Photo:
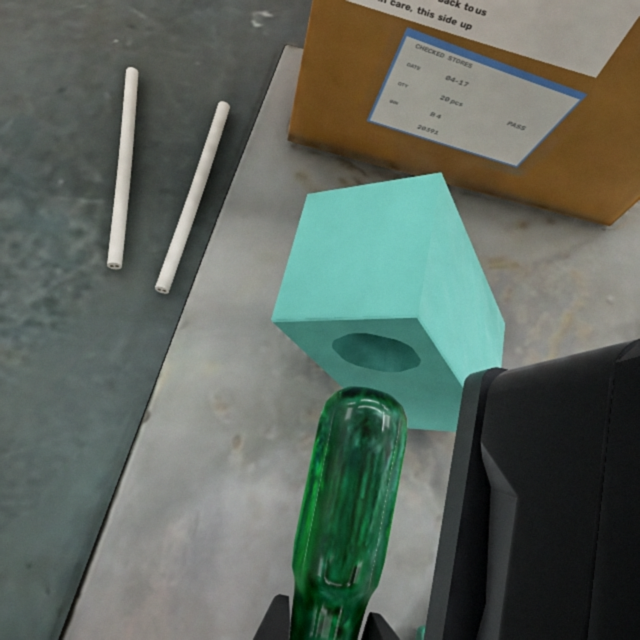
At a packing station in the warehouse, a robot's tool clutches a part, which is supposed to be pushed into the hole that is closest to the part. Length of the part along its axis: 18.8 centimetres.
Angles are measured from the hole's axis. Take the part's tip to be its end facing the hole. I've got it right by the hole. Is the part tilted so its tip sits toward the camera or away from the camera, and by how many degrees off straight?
Tip toward the camera, 13°
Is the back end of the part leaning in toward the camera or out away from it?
away
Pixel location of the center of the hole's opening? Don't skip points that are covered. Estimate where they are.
(375, 353)
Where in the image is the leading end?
(370, 388)
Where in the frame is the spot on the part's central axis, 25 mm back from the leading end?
(352, 482)
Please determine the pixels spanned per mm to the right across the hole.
3.6
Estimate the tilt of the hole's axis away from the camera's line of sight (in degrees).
67
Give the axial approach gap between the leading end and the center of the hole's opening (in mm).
11
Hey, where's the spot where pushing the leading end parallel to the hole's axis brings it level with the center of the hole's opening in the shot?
(377, 351)
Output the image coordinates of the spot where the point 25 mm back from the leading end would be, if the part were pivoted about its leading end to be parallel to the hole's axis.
(352, 480)
